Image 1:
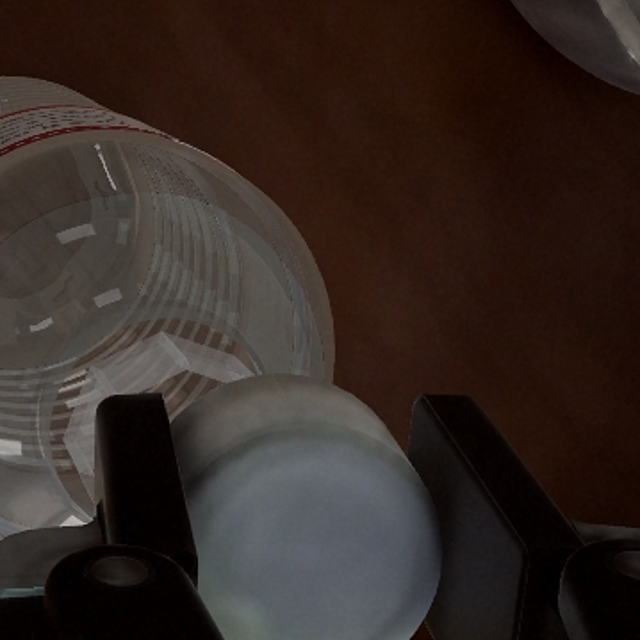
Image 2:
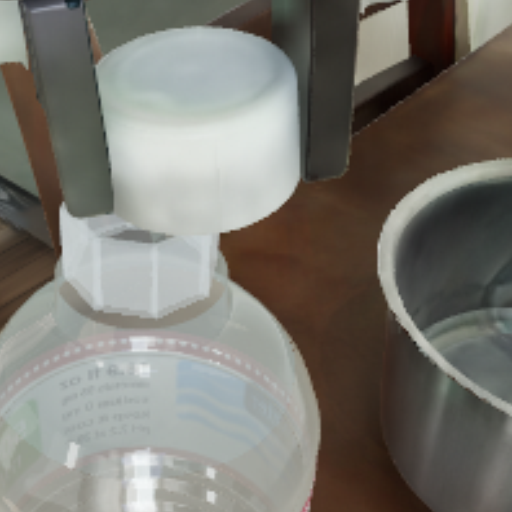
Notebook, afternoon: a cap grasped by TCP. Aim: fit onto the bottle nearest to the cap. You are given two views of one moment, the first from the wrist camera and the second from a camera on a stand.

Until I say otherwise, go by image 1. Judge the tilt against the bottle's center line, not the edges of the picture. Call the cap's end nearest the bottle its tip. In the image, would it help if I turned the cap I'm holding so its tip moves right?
No
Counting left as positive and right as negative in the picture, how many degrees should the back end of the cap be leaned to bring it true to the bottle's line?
-6°
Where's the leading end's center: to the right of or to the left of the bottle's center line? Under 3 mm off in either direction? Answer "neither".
Right
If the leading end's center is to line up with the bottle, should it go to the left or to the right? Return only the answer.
Left
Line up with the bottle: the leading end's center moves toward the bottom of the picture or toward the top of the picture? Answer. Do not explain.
Up
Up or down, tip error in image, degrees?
Up 2°
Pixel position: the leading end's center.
(272, 502)
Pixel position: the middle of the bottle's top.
(189, 462)
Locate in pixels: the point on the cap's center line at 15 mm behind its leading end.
(298, 557)
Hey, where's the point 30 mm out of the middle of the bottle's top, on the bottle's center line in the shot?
(260, 559)
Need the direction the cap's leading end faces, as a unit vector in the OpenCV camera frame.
[-0.05, -0.22, 0.97]
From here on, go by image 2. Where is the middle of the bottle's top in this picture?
(141, 201)
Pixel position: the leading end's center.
(197, 171)
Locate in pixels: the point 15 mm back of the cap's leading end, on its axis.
(190, 83)
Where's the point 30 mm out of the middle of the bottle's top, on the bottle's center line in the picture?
(141, 18)
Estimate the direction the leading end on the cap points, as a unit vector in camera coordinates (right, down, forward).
[0.08, 0.80, 0.59]
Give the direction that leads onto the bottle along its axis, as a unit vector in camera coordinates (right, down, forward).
[-0.01, 0.84, 0.55]
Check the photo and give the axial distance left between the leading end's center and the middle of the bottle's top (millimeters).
6.4 mm
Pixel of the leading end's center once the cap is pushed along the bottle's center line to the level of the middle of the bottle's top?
(196, 207)
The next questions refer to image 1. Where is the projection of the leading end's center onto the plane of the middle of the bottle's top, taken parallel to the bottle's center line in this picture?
(256, 484)
